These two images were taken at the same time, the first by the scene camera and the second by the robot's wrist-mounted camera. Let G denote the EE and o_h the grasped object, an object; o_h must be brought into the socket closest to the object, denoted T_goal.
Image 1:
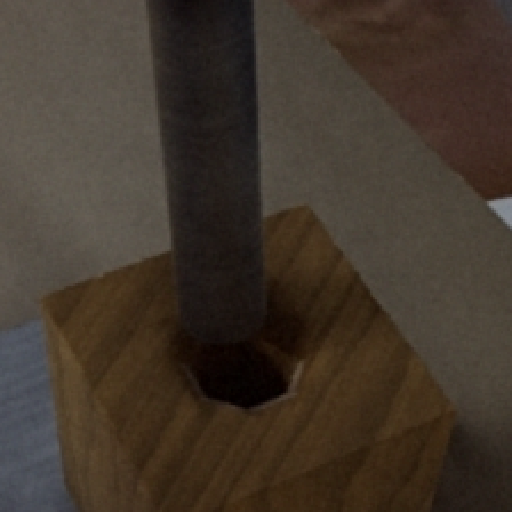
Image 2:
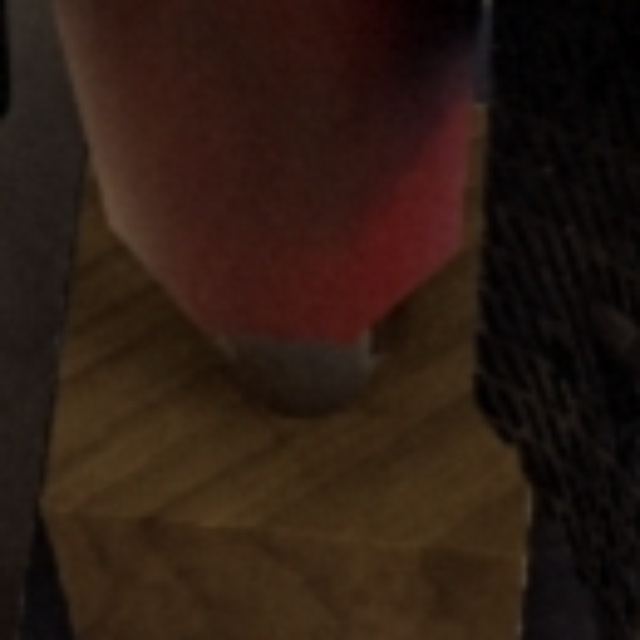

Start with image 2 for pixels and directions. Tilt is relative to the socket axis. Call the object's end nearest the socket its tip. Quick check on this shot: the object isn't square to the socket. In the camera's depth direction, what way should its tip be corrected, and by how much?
Toward the camera, 7.7°
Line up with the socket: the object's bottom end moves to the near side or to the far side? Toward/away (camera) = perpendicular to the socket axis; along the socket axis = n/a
far side
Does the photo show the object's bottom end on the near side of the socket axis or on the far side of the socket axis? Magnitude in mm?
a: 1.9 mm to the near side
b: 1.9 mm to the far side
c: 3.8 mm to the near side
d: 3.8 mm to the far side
c
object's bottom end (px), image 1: (222, 317)
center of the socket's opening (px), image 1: (244, 351)
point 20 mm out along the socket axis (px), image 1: (251, 202)
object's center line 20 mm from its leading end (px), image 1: (210, 148)
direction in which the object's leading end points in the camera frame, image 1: [0.04, 0.64, 0.77]
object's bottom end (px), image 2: (302, 355)
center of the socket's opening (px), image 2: (301, 303)
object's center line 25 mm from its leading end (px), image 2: (294, 248)
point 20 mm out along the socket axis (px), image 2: (293, 174)
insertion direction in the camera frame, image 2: [0.10, 0.54, 0.83]
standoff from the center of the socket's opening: 1.1 mm
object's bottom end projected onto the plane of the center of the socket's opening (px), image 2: (302, 361)
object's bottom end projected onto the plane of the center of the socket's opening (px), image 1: (222, 324)
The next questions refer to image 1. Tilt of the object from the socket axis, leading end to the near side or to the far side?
near side
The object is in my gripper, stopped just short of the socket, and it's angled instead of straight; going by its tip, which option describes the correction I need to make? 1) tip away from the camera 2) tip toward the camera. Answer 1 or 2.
1
